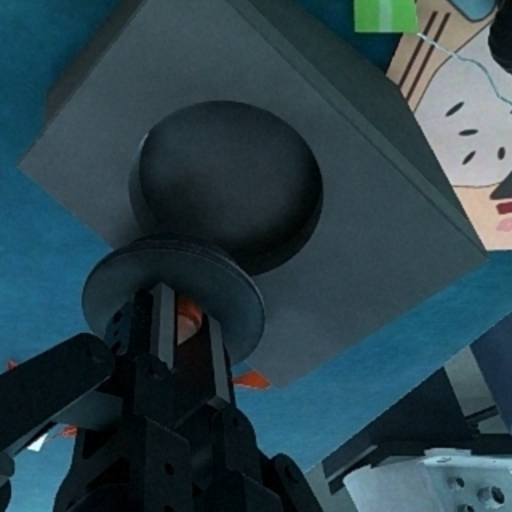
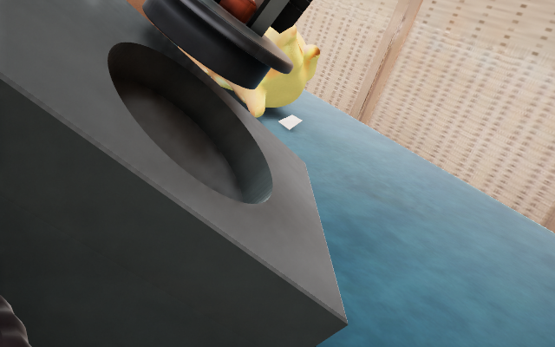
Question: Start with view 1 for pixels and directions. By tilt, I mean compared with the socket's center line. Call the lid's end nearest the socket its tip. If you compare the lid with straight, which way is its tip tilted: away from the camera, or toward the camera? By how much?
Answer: Toward the camera, 8 degrees
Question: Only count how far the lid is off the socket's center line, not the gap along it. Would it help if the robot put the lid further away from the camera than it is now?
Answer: No
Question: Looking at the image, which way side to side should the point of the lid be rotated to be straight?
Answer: Right
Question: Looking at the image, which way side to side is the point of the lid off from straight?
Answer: Left
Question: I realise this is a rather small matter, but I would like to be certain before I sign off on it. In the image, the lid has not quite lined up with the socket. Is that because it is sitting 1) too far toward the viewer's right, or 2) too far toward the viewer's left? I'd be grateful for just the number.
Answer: 2
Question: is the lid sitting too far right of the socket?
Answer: no
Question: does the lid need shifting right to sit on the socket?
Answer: yes
